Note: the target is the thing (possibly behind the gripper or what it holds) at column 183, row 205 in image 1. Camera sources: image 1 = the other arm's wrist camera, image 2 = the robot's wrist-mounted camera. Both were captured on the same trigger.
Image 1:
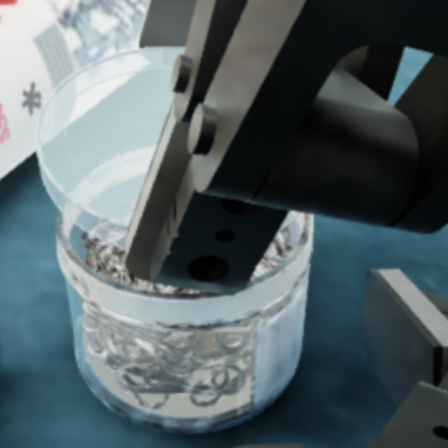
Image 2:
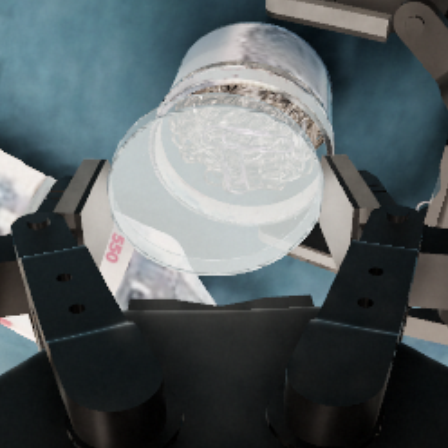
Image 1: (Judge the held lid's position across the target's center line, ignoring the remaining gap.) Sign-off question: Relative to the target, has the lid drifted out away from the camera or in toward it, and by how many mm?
Out away from the camera, 5.5 mm
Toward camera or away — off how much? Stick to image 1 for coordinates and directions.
5.5 mm away from the camera.
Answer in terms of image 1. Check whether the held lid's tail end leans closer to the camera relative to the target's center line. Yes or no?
yes
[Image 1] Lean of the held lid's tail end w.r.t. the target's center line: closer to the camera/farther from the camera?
closer
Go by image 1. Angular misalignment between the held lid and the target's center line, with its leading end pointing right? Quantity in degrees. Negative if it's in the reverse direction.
-4
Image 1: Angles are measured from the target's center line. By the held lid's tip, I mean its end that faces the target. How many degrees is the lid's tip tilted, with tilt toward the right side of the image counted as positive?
-4°
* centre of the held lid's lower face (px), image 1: [178, 147]
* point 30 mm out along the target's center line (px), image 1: [180, 85]
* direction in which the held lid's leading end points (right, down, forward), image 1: [-0.04, 0.78, 0.63]
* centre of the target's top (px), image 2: [239, 160]
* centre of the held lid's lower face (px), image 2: [215, 186]
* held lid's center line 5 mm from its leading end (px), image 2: [215, 196]
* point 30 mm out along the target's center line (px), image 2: [224, 231]
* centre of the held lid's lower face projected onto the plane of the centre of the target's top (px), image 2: [221, 160]
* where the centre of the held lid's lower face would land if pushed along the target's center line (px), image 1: [180, 190]
